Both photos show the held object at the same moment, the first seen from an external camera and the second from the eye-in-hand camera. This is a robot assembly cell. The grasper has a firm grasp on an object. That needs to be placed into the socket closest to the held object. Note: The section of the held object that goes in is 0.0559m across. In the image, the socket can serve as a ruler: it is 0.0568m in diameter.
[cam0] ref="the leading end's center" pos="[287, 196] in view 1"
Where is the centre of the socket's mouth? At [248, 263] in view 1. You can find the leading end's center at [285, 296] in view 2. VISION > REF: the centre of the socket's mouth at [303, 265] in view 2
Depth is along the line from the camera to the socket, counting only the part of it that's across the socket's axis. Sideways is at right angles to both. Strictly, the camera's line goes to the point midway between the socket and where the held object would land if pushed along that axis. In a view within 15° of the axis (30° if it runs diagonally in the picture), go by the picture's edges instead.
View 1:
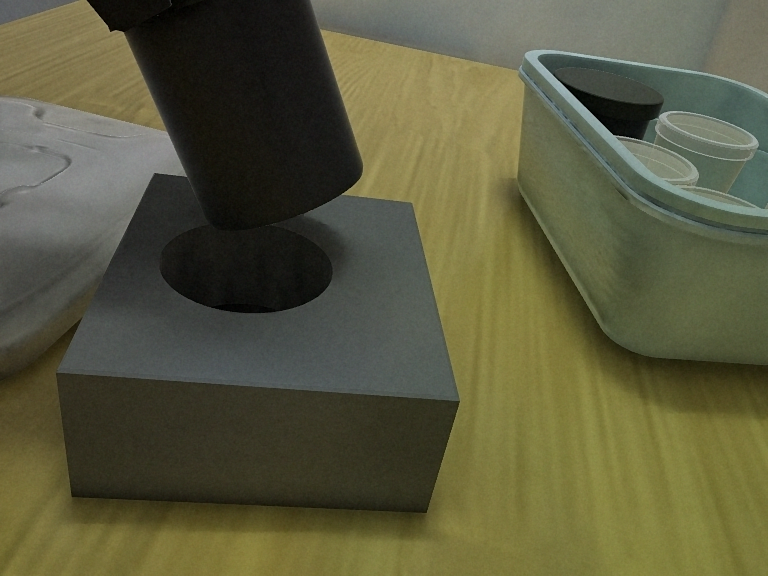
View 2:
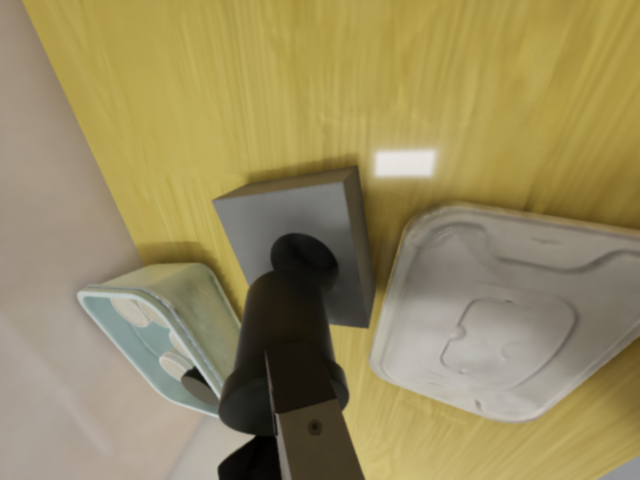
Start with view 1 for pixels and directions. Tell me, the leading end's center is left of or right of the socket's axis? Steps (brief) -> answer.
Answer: Leading end at [287, 196], socket at [248, 263]
Gap along the axis ≈ 19.1 mm
Pushed straight in, it lands at [282, 244]
Its miss has a component of 32.9 px right
Scale that way ≈ 2.94 px/mm
Offset = 32.9 / 2.94 = 11.2 mm
Answer: Right
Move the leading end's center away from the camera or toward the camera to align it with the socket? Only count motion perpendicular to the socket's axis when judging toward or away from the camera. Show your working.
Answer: View 1: leading end at [287, 196], socket at [248, 263]
View 2: leading end at [285, 296], socket at [303, 265]
Let g be the gap along the axis, d the offset away from view 1's camera, and s the offset to the right in view 1
s ≈ 11.2 mm
In view 1 it looks 23.5 mm out along the axis: 0.85 g + 0.53 d - 0.01 s = 23.5
In view 2 it looks 1.8 mm across the axis (right is positive): 0.69 d - 0.72 s = 1.8
Solving: g = 18.9 mm, d = 14.3 mm
Answer: Toward
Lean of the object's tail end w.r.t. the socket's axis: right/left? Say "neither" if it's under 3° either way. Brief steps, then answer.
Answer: Leading end at [287, 196]
50 mm back along its center line: [231, 48]
If it were straight, that would be at [301, 46]
The difference has a component of 70.9 px left
At about 3.35 px/mm, that's 70.9 / 3.35 = 21.2 mm
Its tail end leans asin(21.2 / 50) = 25° that way, so its leading end points right
Answer: Left
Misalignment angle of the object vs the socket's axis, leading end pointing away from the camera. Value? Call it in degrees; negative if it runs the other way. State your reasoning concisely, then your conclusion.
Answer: If it were straight, the object would be seen about 64° from end-on
It's seen about 74° from end-on
Its tail end leans 74 - 64 = 10° away from the camera, so its leading end points toward the camera
Answer: -10
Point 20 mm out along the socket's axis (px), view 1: [251, 210]
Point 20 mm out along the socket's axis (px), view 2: [292, 282]
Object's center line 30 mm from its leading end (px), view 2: [285, 330]
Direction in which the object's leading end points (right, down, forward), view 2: [-0.13, -0.53, 0.84]
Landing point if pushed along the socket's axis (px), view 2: [295, 280]
